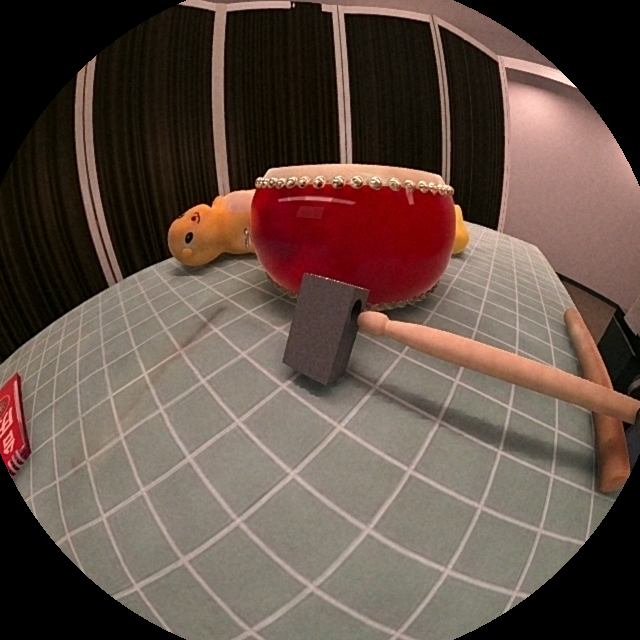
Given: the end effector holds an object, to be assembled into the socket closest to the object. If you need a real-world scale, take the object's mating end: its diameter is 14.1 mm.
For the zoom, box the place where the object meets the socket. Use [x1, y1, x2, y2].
[330, 260, 430, 360]
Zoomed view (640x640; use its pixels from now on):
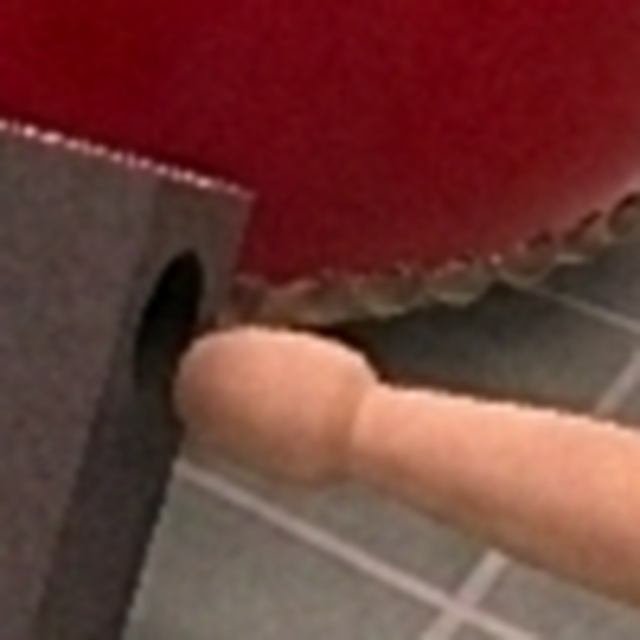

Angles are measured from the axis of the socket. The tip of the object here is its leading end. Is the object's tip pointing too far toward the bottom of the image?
Yes

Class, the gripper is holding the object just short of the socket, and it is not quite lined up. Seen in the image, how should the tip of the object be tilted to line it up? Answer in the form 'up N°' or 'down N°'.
up 2°

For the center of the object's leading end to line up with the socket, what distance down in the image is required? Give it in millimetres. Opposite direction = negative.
-4.1

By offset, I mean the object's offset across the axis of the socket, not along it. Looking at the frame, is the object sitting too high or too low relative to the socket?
Too low
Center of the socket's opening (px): (168, 324)
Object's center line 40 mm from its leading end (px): (583, 502)
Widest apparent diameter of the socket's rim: 155 px
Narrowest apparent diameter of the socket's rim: 55 px
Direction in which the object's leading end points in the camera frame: [-0.83, -0.28, 0.48]
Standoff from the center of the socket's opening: 2.2 mm
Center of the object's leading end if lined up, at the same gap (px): (189, 331)
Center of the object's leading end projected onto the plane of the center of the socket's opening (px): (164, 368)
